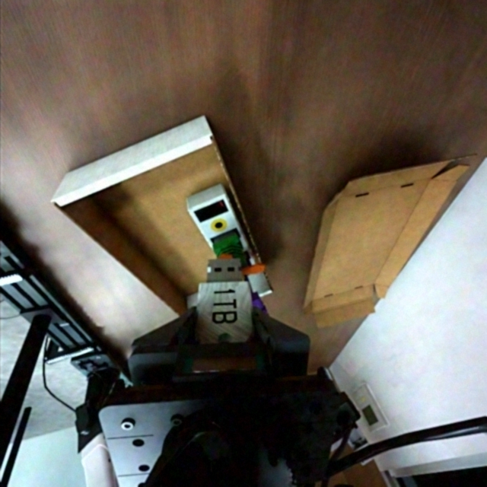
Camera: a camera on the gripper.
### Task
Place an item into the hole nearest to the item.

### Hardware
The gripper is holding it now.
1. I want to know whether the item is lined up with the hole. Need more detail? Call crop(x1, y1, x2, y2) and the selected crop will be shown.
crop(70, 150, 320, 400)
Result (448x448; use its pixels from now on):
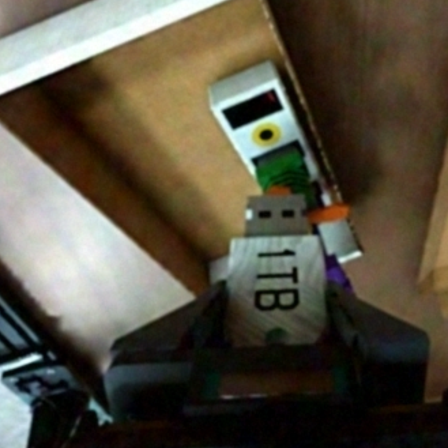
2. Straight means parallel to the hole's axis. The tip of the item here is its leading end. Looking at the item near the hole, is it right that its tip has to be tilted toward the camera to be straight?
Yes
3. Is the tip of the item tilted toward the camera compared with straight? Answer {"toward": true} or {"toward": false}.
{"toward": false}
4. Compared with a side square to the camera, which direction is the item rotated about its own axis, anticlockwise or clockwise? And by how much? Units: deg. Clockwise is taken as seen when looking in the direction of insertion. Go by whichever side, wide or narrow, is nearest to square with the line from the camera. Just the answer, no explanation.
Anticlockwise, 1.3 deg
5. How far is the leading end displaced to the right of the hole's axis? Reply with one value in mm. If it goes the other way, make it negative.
-0.3
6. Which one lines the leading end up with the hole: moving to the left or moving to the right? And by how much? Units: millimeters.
Right, 0.3 mm
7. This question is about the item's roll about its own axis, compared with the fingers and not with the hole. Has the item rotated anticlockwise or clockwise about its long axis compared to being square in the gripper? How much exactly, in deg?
Anticlockwise, 0.4 deg
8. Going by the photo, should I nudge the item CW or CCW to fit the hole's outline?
Nudge it 19.6° CCW.
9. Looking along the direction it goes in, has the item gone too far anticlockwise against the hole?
No
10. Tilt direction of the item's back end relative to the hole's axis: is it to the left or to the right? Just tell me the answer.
Left
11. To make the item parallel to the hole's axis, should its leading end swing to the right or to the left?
Left
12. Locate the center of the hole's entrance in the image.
(253, 109)
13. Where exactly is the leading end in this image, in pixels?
(276, 201)
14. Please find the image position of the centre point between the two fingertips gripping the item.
(277, 291)
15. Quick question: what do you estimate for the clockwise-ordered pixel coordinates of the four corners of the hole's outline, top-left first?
(223, 111), (272, 90), (281, 108), (234, 128)
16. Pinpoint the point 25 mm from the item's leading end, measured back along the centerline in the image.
(276, 231)
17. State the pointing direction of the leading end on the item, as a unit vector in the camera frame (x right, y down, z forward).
[-0.07, -0.59, 0.80]
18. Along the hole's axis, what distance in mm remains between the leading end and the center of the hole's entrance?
93.5 mm
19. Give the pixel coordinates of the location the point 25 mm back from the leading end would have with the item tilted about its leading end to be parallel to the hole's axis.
(285, 234)
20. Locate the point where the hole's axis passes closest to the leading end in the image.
(277, 201)
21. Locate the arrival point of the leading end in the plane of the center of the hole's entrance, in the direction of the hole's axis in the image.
(252, 110)
